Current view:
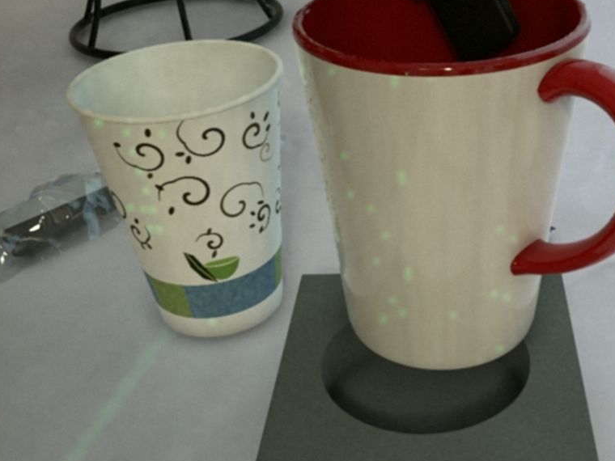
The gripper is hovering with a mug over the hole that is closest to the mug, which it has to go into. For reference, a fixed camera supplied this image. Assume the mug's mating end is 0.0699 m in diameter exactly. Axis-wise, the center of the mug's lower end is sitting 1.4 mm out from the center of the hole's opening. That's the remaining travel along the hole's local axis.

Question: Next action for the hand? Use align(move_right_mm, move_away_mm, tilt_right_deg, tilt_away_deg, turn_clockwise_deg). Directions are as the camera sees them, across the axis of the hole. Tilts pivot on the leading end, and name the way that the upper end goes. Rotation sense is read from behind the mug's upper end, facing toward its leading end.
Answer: align(-6.3, -25.4, -1, 1, 0)

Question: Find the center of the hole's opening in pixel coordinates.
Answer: (424, 360)

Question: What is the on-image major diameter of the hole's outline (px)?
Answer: 210 px

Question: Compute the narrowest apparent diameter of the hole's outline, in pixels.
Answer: 134 px

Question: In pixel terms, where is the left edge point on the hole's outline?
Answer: (320, 363)

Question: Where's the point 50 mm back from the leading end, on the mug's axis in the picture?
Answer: (440, 190)

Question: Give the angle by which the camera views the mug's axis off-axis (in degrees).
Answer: 53°

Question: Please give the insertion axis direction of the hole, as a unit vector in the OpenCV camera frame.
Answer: [0.07, 0.83, 0.56]

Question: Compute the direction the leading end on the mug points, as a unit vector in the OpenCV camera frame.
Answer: [0.04, 0.82, 0.57]

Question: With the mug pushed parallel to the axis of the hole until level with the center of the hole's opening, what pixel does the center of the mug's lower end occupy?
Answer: (440, 314)

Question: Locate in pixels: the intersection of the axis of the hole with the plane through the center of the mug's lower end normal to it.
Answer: (424, 357)
